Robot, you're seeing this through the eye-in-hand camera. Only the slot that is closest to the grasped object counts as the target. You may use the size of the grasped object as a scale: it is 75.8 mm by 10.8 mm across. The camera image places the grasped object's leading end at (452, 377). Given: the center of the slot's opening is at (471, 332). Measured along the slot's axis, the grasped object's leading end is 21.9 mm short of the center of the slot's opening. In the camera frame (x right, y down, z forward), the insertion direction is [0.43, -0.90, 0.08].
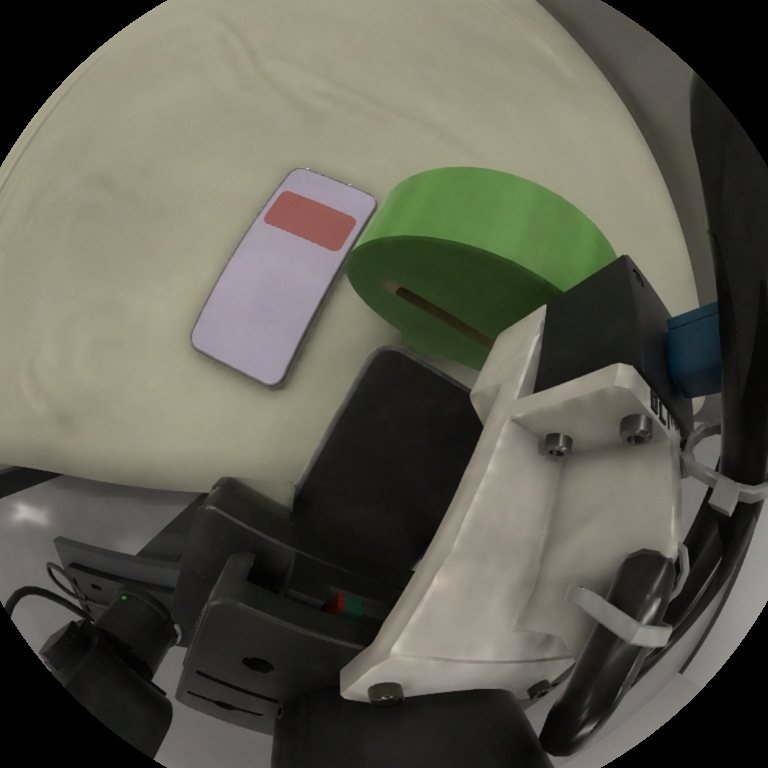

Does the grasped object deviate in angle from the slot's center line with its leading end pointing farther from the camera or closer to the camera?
Closer

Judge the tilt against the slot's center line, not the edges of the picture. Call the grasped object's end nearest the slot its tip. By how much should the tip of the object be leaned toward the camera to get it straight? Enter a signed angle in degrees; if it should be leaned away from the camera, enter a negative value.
-6°

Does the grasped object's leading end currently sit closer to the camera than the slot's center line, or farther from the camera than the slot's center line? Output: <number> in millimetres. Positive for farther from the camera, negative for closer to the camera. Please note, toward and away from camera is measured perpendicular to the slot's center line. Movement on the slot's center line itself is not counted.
4

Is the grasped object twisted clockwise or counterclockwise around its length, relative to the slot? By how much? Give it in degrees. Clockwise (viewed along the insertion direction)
0°
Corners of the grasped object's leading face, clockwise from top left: (390, 341), (394, 341), (508, 412), (498, 407)
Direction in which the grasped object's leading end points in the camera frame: [0.50, -0.87, -0.05]
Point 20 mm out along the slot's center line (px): (454, 372)
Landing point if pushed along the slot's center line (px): (470, 335)
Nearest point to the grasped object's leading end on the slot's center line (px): (452, 375)
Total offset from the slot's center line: 4 mm
